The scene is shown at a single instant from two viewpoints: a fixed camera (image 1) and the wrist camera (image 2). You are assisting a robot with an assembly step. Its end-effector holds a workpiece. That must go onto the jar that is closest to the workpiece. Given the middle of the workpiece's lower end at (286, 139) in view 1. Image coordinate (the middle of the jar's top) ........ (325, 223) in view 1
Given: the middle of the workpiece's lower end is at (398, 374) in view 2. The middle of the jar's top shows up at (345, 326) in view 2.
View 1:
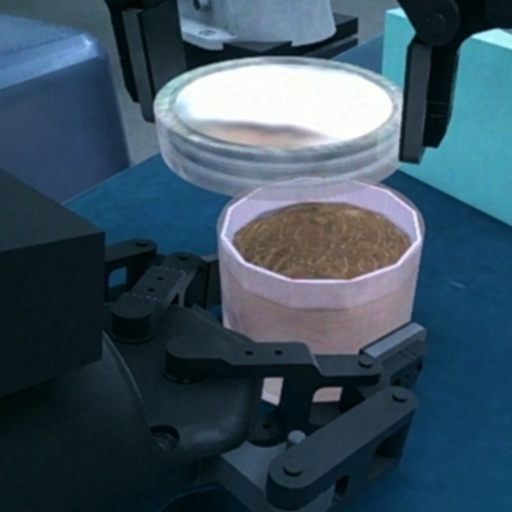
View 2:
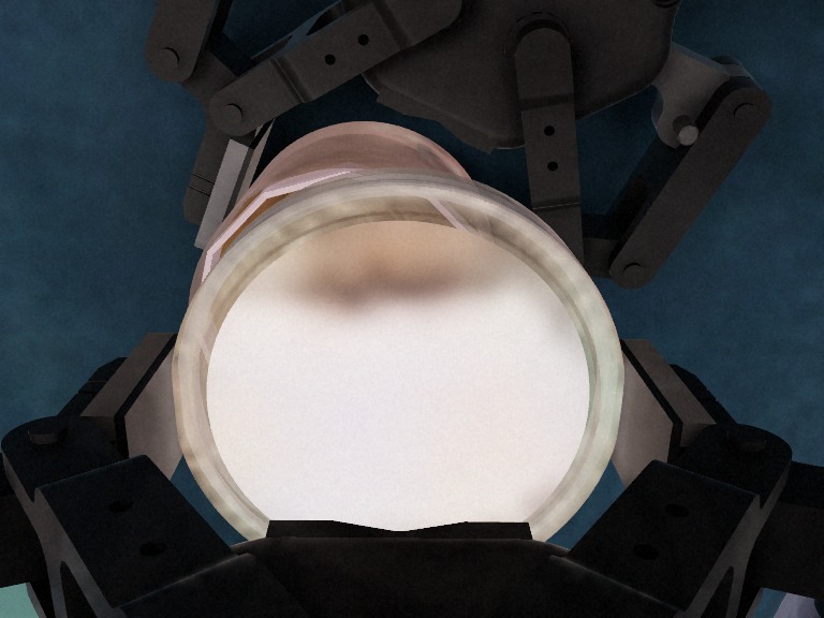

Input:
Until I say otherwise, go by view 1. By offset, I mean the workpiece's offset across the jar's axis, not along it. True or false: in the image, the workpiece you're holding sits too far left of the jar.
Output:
True

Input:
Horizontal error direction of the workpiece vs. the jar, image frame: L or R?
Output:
L

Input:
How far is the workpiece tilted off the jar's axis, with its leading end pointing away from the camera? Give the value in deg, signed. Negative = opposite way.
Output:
1

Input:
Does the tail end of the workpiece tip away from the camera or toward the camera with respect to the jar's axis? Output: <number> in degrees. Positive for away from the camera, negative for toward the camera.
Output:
-1
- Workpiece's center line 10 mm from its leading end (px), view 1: (286, 111)
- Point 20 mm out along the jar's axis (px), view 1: (325, 176)
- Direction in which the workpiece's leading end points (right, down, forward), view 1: [-0.05, 0.79, 0.61]
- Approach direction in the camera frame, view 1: [-0.05, 0.80, 0.60]
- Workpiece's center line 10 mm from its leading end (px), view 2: (398, 397)
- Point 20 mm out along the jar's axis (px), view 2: (340, 361)
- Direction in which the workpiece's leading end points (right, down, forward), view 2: [-0.02, -0.35, 0.94]
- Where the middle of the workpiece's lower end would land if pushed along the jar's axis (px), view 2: (397, 311)
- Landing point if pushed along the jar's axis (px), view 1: (290, 223)
